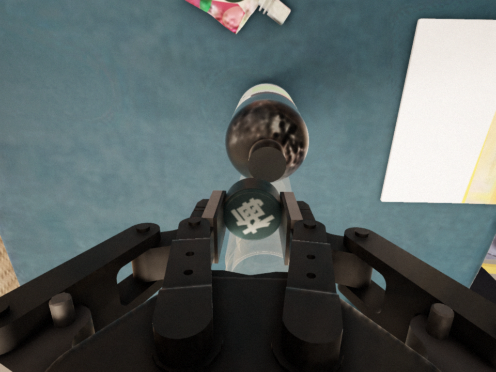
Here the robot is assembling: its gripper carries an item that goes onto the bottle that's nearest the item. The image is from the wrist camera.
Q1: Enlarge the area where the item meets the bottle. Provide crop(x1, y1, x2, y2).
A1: crop(180, 140, 300, 260)
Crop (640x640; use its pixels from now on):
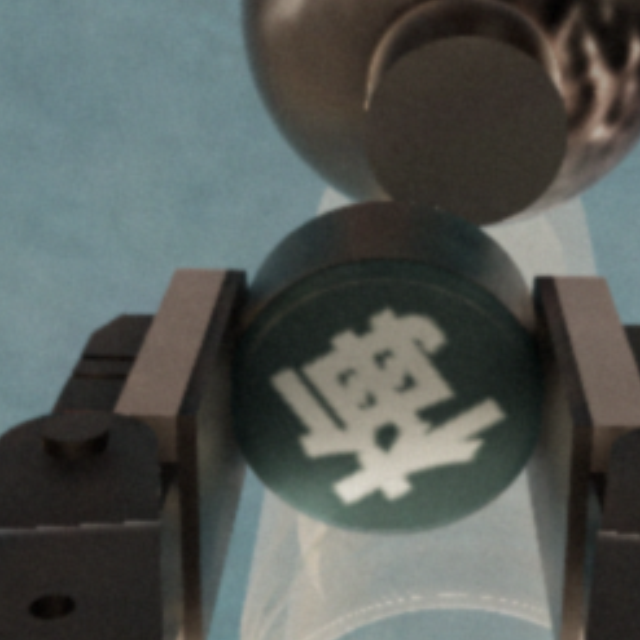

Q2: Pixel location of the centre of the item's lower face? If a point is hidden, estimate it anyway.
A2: [388, 333]

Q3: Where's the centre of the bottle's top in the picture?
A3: [465, 134]

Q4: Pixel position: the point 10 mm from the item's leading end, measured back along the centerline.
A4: [387, 383]

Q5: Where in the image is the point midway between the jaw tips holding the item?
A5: [387, 388]

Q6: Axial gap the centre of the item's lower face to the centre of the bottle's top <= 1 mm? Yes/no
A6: No

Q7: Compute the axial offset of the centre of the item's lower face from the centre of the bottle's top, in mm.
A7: 33

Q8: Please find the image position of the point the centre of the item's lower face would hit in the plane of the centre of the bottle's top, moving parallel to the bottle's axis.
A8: [397, 205]

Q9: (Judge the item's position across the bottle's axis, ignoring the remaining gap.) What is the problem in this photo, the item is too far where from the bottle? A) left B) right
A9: A

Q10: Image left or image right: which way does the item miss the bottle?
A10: Image left

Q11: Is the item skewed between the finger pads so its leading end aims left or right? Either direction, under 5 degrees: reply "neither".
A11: neither

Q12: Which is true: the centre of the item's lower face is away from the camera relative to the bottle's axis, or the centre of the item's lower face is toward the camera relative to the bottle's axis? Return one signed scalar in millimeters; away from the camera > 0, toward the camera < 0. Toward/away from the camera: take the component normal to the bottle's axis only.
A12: +9

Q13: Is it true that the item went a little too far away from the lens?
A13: Yes
